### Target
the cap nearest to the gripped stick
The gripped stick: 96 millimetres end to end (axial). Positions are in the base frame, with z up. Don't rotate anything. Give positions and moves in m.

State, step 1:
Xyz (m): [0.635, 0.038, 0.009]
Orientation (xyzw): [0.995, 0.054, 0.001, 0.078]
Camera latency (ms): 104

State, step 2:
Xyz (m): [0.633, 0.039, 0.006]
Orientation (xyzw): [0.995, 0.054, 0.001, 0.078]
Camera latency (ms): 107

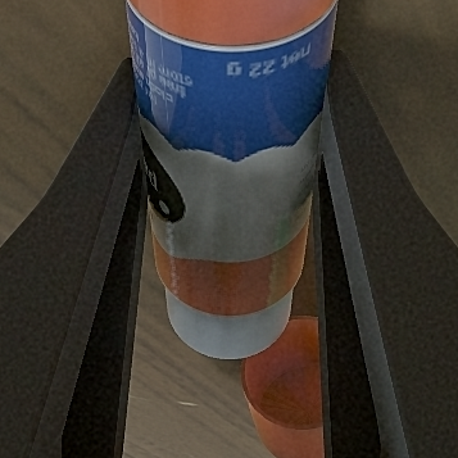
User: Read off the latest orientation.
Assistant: [0.995, 0.054, 0.001, 0.078]
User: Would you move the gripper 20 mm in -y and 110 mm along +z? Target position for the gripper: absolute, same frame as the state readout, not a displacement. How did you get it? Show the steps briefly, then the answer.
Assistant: Now at [0.633, 0.039, 0.006]
Move by [0.000, -0.020, 0.110]
x: 0.633 + 0.000 = 0.633
y: 0.039 - 0.020 = 0.019
z: 0.006 + 0.110 = 0.116
Final answer: [0.633, 0.019, 0.116]
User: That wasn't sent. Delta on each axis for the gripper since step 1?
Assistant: [-0.002, 0.001, -0.003]
